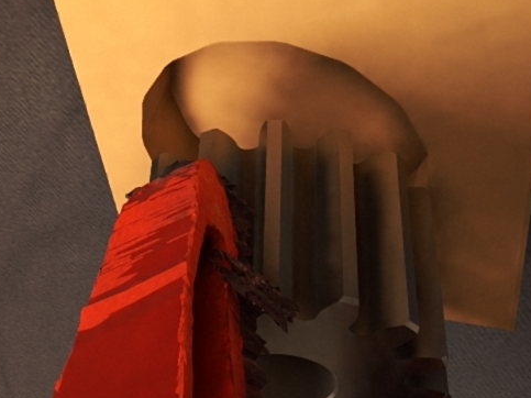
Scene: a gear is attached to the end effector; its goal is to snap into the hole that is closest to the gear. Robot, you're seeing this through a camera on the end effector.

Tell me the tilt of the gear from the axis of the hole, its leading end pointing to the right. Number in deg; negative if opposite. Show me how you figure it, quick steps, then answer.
Leading end at (278, 221)
20 mm back along its center line: (275, 345)
If it were straight, that would be at (237, 335)
The difference has a component of 39.2 px to the right
At about 7.87 px/mm, that's 39.2 / 7.87 = 5.0 mm
Its tail end leans asin(5.0 / 20) = 14° that way, so its leading end points to the left
Answer: -14
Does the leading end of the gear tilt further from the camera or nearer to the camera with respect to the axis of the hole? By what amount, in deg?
0°
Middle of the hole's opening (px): (278, 157)
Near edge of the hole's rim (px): (316, 50)
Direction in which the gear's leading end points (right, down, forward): [0.08, -0.77, 0.63]
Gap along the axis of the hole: 11.3 mm
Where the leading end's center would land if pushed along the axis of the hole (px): (298, 165)
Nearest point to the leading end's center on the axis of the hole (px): (258, 213)
